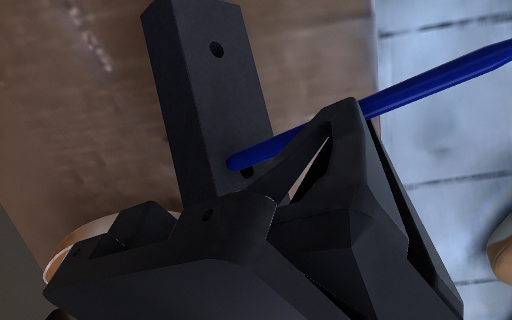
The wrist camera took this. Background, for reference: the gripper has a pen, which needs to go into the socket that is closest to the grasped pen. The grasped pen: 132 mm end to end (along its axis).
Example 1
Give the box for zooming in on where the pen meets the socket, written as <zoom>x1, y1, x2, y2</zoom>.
<zoom>180, 110, 280, 210</zoom>
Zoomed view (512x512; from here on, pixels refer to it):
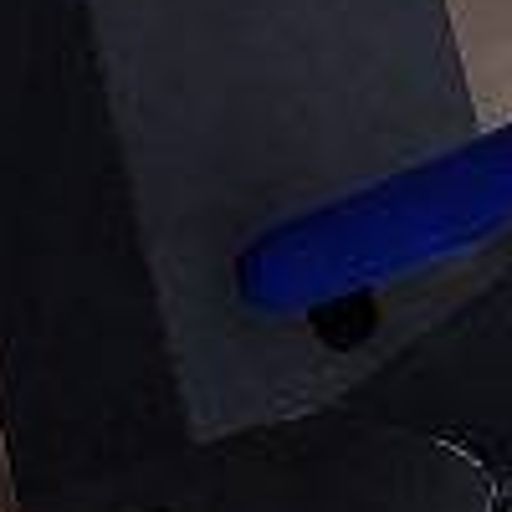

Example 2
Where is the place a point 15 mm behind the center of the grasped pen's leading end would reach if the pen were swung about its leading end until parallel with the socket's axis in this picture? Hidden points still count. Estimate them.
(370, 233)

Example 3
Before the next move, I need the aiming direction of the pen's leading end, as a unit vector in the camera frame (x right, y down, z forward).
[-0.74, 0.30, 0.60]

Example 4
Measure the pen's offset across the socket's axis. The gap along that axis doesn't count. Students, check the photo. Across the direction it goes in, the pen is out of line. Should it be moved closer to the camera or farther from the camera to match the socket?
Farther

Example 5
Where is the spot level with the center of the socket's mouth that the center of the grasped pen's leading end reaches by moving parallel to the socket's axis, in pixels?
(253, 281)

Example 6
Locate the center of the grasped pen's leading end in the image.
(258, 279)

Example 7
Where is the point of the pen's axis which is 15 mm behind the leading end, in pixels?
(383, 228)

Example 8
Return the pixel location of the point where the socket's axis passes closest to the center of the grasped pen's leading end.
(347, 306)

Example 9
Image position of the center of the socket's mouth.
(342, 308)

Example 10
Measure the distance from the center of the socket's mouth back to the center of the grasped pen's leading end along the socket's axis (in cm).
0.1

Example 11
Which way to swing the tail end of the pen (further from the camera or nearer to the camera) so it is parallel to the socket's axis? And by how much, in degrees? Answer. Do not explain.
7 degrees nearer

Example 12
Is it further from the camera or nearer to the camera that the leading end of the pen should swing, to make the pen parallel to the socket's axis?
further
